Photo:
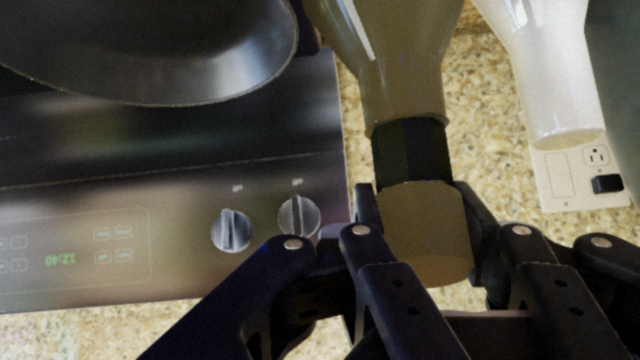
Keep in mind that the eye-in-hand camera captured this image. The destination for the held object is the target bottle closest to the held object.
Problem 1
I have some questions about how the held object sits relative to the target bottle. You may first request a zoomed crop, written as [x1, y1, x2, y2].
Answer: [350, 170, 490, 310]
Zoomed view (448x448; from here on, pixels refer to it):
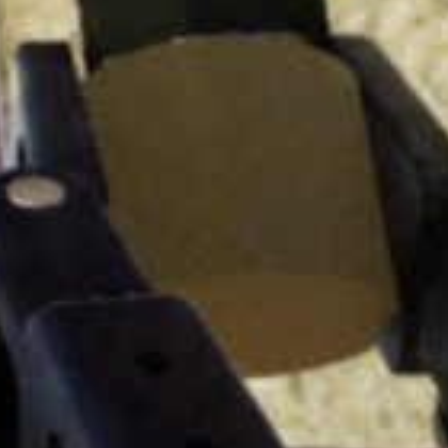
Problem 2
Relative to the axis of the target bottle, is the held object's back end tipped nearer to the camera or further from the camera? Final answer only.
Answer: Nearer
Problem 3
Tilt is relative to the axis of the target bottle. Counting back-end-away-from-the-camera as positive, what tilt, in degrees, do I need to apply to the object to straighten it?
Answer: 18 degrees
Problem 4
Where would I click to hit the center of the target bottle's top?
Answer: [205, 63]
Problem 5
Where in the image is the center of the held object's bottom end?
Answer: [206, 106]
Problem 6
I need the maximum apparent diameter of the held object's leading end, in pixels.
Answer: 299
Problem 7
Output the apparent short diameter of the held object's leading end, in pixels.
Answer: 137
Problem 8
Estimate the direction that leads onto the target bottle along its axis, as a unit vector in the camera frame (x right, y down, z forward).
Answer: [-0.08, -0.97, 0.25]
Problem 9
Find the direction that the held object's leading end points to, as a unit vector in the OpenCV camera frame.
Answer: [0.00, -0.86, 0.52]
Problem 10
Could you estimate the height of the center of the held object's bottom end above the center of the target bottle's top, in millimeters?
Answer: 4.6
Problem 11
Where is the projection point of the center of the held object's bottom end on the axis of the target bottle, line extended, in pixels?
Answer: [211, 105]
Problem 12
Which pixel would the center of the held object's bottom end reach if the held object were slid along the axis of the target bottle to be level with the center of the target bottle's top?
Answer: [201, 65]
